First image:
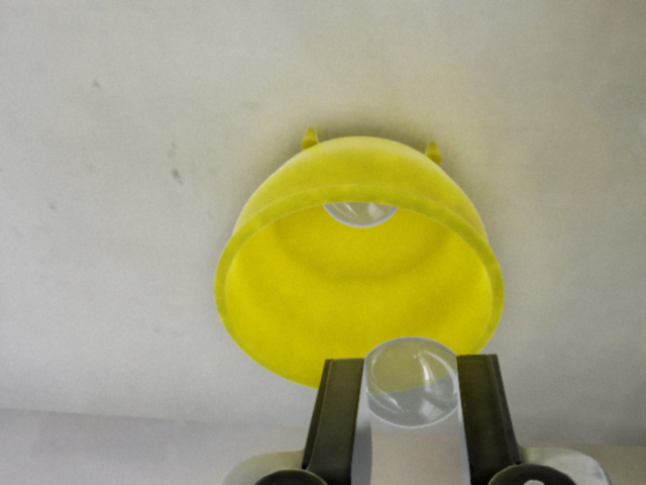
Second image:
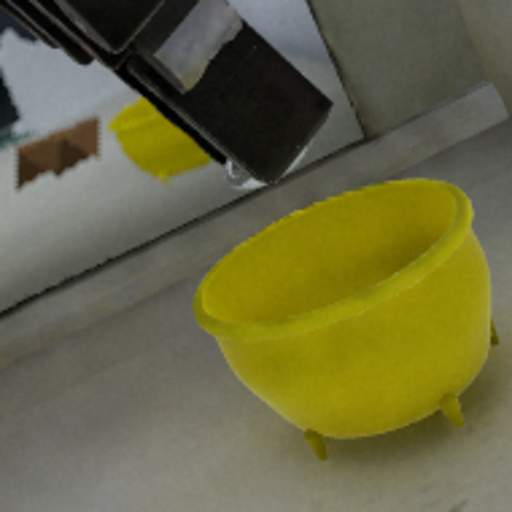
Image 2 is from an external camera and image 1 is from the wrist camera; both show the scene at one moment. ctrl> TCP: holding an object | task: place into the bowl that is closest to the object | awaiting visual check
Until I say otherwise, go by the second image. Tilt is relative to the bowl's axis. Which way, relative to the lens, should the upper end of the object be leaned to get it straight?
Away from the lens
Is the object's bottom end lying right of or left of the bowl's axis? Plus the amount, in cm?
left, 0.3 cm
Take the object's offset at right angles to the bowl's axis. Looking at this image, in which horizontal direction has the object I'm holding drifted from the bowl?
To the left.
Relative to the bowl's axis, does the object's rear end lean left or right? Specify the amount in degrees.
left, 8 degrees
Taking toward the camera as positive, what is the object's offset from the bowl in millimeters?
-10 mm
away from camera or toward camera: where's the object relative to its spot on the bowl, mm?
away from camera, 10 mm
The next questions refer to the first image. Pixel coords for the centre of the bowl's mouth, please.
x=356, y=307
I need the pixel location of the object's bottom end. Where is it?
x=410, y=370
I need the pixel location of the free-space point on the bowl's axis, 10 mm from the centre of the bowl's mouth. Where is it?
x=354, y=344
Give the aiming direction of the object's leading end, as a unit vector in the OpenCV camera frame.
[0.08, -0.56, 0.83]
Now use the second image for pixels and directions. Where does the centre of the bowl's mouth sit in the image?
x=324, y=247
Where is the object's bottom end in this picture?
x=275, y=169
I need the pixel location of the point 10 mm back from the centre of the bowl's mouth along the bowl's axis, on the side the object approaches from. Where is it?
x=305, y=204
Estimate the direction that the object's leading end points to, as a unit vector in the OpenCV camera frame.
[0.54, 0.81, 0.21]
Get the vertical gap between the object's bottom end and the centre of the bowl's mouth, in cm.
1.6 cm
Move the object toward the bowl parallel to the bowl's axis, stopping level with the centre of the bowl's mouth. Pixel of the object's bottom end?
x=306, y=236
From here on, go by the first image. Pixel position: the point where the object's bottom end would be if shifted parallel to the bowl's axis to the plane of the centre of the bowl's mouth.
x=409, y=306
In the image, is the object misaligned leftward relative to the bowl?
No
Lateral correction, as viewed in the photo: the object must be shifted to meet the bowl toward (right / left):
Left
